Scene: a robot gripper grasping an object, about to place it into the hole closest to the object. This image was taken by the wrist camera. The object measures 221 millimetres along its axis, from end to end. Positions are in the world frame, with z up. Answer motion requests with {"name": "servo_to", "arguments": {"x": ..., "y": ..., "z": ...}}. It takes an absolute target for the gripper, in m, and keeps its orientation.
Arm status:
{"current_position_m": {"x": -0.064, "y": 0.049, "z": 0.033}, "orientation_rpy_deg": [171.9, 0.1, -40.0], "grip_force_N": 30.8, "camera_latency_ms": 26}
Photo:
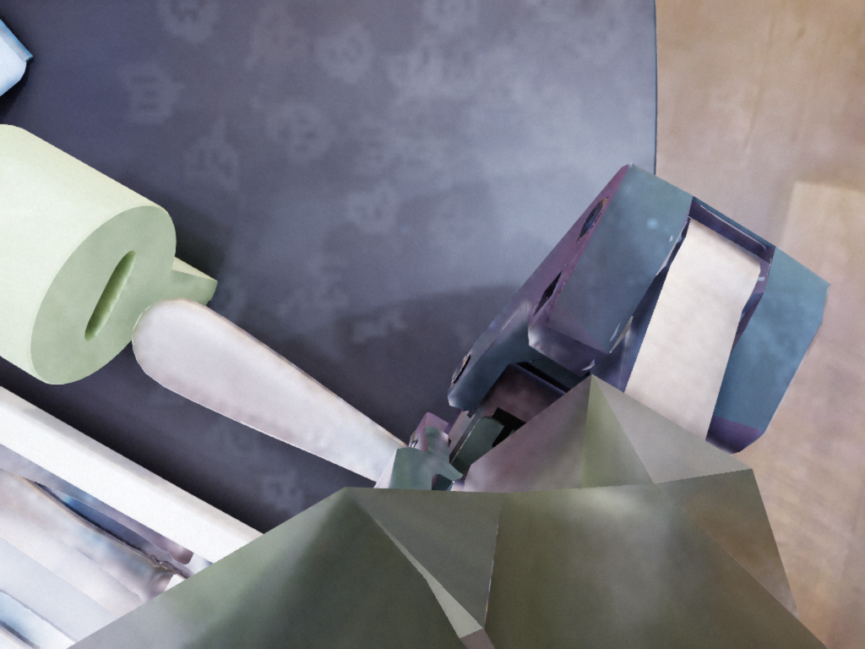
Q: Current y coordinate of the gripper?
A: 0.049
